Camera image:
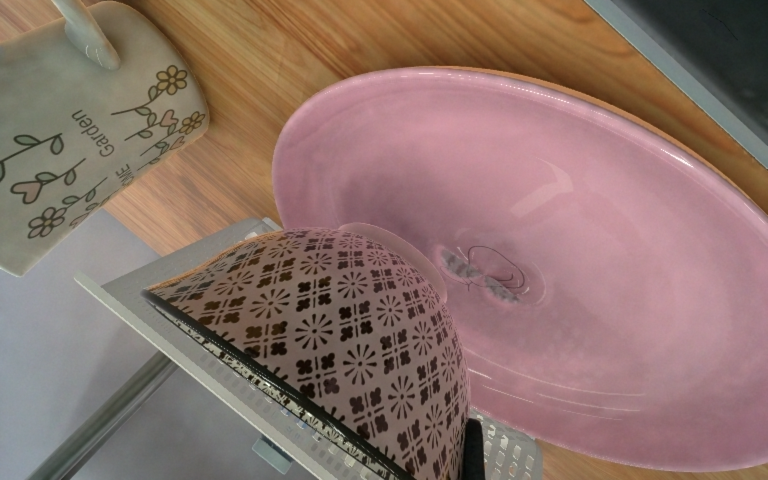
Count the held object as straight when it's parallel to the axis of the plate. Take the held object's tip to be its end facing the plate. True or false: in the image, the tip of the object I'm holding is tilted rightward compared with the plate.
False
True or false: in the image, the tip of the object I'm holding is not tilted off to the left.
False
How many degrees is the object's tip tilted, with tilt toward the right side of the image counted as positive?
-2°
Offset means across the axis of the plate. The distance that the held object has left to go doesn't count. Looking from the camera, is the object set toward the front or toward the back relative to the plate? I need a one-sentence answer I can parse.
It is set toward the front.
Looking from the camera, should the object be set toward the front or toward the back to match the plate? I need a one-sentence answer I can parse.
It should be set toward the back.
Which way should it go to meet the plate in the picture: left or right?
Right
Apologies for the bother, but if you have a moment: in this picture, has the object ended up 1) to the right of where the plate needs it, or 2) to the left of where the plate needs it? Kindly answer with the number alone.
2
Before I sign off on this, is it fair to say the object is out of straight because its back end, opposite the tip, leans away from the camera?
Yes
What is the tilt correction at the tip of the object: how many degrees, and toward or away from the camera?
2° away from the camera
